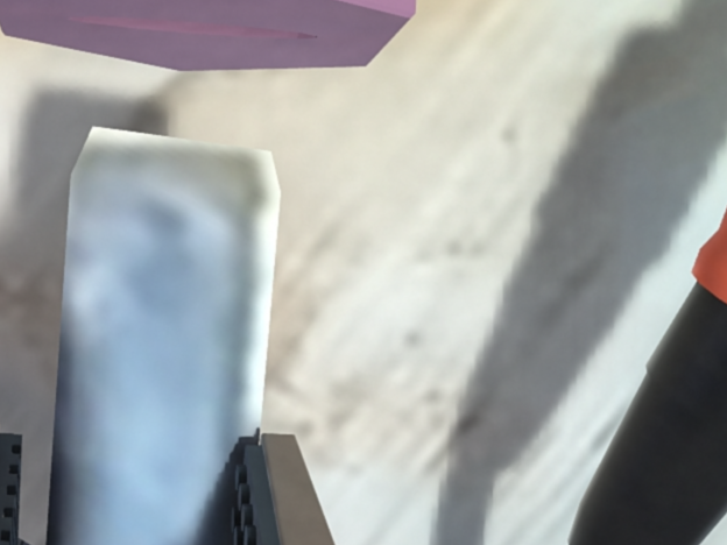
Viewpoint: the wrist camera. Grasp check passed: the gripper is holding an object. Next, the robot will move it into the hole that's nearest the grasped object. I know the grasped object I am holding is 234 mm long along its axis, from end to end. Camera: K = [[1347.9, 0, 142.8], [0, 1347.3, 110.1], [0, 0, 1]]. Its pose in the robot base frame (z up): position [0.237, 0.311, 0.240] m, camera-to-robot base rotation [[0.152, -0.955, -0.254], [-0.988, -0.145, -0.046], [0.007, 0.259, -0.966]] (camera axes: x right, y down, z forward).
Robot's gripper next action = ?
Swing the object's tail end 5° towards the camera, pivoting on its leading end. Move the object 2.7 mm towards the camera. Then push it straight in.

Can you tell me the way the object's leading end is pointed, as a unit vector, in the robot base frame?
[0.94, 0.03, -0.34]

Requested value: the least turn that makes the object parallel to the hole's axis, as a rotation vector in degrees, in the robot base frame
[0, 5, 1]

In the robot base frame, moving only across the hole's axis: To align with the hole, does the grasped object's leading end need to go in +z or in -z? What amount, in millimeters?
2.4 mm +z

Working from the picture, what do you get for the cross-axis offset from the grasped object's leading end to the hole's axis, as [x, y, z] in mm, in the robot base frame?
[1.1, 0.1, 2.4]
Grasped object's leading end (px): (181, 135)
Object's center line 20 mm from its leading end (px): (164, 291)
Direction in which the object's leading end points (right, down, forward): [0.11, -0.99, 0.08]
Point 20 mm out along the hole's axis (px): (178, 181)
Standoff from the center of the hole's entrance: 13.7 mm
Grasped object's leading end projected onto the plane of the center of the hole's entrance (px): (189, 32)
